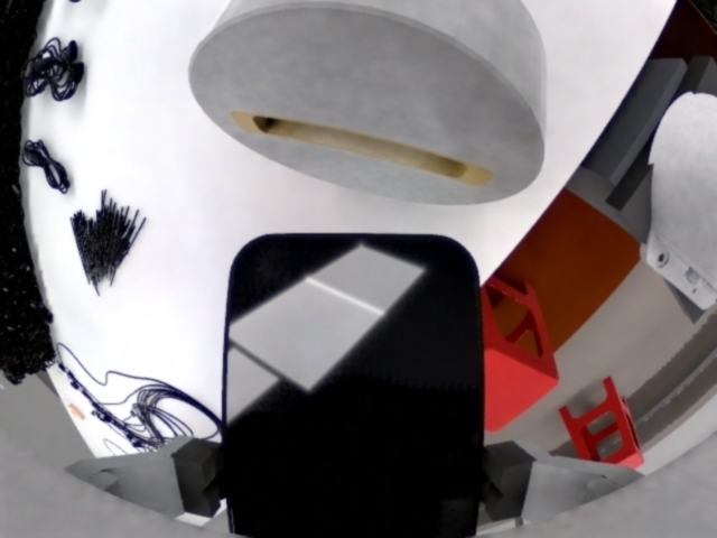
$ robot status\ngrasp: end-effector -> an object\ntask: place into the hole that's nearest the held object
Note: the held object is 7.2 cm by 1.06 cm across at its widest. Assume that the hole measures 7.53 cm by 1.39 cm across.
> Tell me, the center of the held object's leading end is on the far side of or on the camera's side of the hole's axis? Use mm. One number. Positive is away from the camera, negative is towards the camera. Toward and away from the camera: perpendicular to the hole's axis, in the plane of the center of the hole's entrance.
-7.2

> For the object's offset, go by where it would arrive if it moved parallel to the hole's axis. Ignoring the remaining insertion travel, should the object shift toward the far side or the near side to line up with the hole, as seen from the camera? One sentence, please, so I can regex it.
It should shift toward the far side.

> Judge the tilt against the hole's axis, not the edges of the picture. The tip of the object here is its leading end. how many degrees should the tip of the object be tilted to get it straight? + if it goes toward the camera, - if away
+16°

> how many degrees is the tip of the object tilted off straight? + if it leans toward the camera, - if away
-16°

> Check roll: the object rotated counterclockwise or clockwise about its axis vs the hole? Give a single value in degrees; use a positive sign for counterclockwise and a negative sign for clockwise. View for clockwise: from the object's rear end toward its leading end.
0

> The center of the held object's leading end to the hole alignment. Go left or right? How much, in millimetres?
left, 7.5 mm

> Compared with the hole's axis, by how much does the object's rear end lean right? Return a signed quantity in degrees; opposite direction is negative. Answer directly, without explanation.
13

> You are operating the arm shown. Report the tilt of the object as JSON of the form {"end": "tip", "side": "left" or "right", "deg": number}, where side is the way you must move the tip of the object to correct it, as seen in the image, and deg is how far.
{"end": "tip", "side": "right", "deg": 13}

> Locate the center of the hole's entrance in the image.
(356, 143)

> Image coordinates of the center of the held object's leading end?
(354, 236)

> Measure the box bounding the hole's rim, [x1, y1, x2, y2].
[249, 114, 471, 179]

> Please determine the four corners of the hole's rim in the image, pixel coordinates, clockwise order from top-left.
(249, 114), (471, 166), (458, 179), (261, 132)

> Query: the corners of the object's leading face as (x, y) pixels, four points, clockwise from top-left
(254, 230), (454, 232), (446, 243), (263, 242)

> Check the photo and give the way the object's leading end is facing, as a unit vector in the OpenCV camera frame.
[0.01, -0.96, 0.28]

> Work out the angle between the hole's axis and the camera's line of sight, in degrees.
66°

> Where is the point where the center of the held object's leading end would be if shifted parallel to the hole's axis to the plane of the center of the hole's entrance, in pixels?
(381, 140)
